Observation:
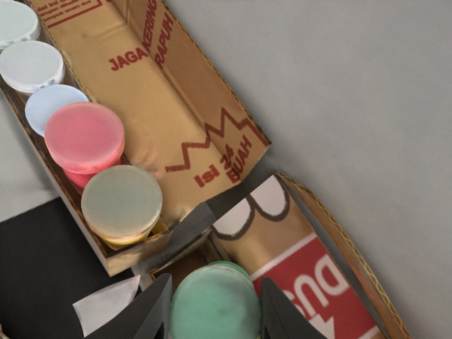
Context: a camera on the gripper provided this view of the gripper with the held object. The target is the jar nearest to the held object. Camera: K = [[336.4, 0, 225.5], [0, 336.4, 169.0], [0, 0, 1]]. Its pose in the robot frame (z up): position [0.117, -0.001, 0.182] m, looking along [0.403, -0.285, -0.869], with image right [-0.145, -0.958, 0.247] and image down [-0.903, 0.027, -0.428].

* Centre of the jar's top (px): (223, 294)
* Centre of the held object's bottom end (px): (215, 310)
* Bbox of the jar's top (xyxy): [190, 260, 255, 331]
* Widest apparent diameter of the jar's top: 71 px
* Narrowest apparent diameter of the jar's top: 65 px
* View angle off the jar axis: 15.0°
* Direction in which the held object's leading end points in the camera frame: [-0.02, 0.17, 0.99]
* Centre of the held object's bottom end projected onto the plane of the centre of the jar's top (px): (211, 311)
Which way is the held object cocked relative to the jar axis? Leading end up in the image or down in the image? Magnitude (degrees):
Up, 16.6°
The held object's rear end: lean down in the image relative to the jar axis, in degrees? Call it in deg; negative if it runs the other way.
16.6
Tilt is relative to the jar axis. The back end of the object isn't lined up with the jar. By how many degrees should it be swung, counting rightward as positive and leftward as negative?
+12.8°
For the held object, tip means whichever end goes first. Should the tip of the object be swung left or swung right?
It should be swung left.
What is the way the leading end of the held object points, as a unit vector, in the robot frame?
[0.25, -0.26, -0.93]
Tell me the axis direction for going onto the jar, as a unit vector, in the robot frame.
[0.00, 0.00, -1.00]
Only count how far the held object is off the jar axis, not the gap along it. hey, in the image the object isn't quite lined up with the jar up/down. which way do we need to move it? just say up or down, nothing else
up
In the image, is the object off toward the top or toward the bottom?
Bottom
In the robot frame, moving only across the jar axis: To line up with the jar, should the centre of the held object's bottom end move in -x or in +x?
+x
